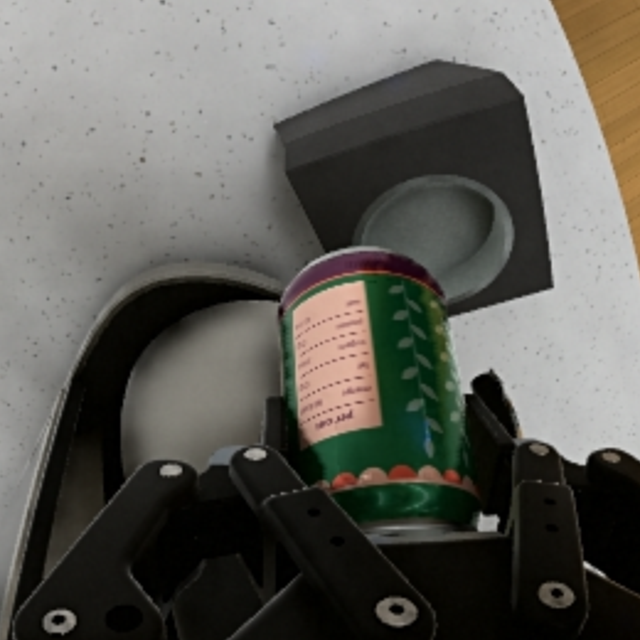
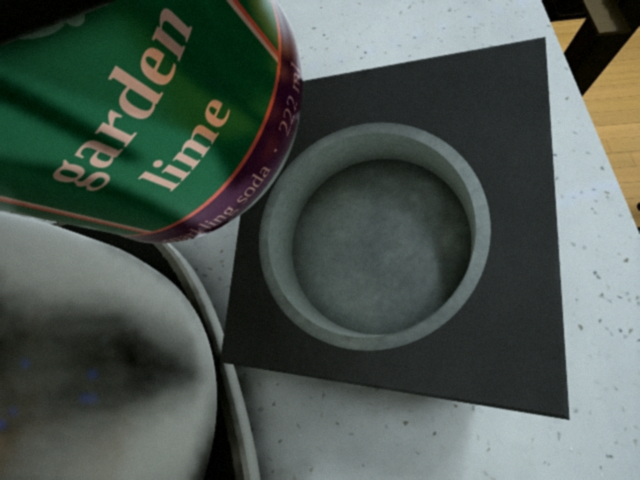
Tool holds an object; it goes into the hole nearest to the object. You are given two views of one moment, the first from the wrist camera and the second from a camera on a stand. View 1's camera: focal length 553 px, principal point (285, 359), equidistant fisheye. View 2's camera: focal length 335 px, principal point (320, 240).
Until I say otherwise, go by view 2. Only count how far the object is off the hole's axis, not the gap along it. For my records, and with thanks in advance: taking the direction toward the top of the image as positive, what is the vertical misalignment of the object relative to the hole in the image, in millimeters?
+18.4 mm
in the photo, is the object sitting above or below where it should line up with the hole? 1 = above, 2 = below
1
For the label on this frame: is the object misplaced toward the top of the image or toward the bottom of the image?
Top
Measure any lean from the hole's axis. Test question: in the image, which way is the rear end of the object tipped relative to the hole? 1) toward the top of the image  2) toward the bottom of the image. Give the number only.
2
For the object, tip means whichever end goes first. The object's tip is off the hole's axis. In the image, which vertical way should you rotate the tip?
Down
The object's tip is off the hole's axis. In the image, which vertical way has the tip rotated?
Up
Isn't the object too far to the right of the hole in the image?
No
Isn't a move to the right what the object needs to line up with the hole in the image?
Yes
